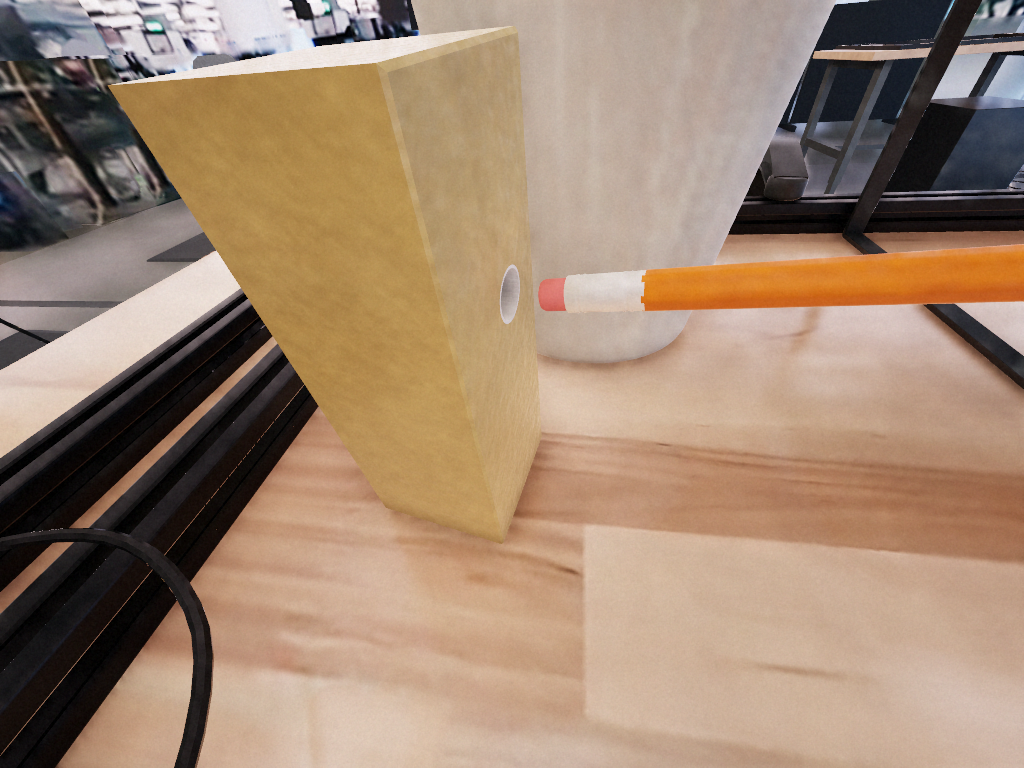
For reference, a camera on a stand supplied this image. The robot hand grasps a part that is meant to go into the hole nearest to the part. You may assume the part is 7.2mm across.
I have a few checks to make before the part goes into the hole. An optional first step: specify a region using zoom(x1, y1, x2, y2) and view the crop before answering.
zoom(440, 160, 730, 450)
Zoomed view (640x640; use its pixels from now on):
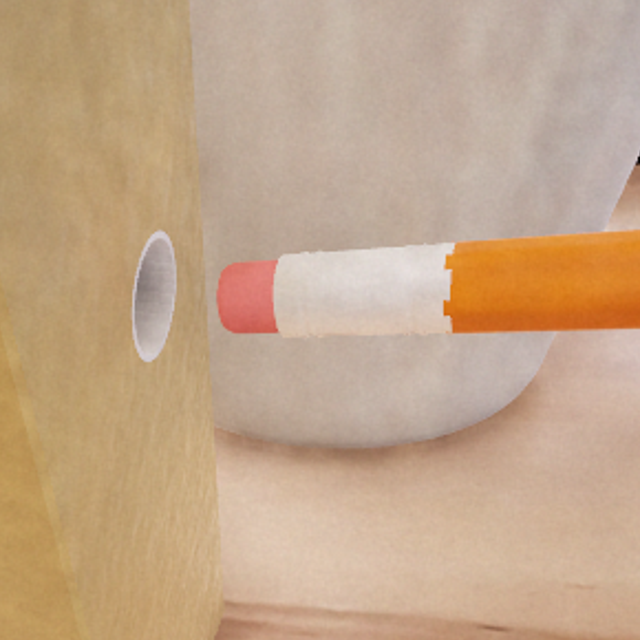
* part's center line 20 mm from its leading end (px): x=461, y=288
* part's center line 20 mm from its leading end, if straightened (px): x=458, y=324

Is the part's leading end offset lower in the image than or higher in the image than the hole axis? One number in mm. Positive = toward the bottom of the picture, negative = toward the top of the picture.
-0.5
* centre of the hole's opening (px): x=155, y=297
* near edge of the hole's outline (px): x=135, y=295
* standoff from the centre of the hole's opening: 6.5 mm

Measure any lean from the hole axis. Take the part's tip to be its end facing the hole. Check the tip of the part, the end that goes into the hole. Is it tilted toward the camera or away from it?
Away from it

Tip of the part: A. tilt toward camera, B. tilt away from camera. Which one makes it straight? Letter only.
A
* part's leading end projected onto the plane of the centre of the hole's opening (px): x=156, y=291
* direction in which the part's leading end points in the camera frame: [-0.91, -0.05, 0.41]
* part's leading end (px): x=224, y=299
